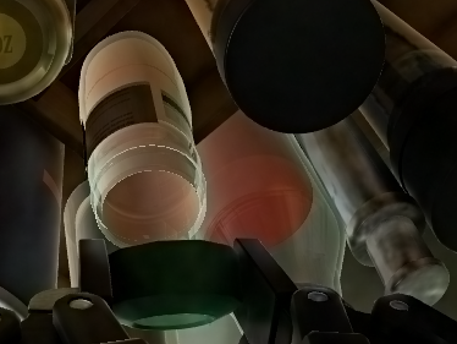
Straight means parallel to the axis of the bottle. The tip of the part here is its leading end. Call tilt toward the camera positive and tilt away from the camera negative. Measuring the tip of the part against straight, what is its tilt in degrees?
+30°

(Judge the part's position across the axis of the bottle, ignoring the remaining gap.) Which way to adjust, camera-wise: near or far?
Near.

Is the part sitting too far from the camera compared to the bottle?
Yes

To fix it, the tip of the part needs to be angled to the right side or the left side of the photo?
It needs to be angled to the left side.

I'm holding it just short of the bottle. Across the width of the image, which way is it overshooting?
To the right.
